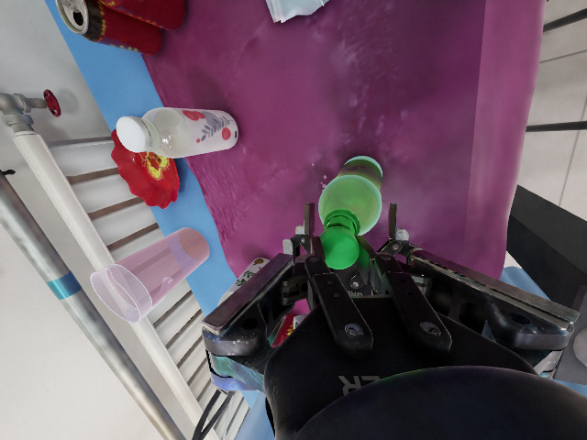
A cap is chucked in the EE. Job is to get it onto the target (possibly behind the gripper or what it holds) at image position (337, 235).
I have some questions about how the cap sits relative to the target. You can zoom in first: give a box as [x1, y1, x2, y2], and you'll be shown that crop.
[290, 210, 390, 310]
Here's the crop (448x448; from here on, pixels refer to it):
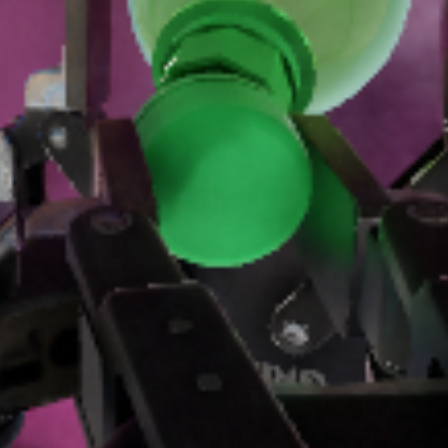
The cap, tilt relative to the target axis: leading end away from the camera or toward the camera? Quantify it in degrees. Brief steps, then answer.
Leading end at (208,150)
10 mm back along its center line: (218,175)
If it were straight, that would be at (197,181)
The difference has a component of 10.4 px toward the camera
At about 4.9 px/mm, that's 10.4 / 4.9 = 2.1 mm
Its back end leans asin(2.1 / 10) = 12° that way, so its leading end points away from the camera
Answer: 12° away
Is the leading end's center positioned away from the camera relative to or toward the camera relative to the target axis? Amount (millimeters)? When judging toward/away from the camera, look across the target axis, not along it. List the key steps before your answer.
Leading end at (208,150), target at (214,115)
Gap along the axis ≈ 7.2 mm
Pushed straight on, it lands at (216,130)
Its miss has a component of 13.9 px away from the camera
Scale that way ≈ 4.66 px/mm
Offset = 13.9 / 4.66 = 3.0 mm
Answer: 3.0 mm away
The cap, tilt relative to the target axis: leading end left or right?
left
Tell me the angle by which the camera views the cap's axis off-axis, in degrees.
26
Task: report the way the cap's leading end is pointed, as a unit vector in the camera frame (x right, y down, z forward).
[0.03, -0.31, 0.95]
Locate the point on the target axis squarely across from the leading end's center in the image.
(207,135)
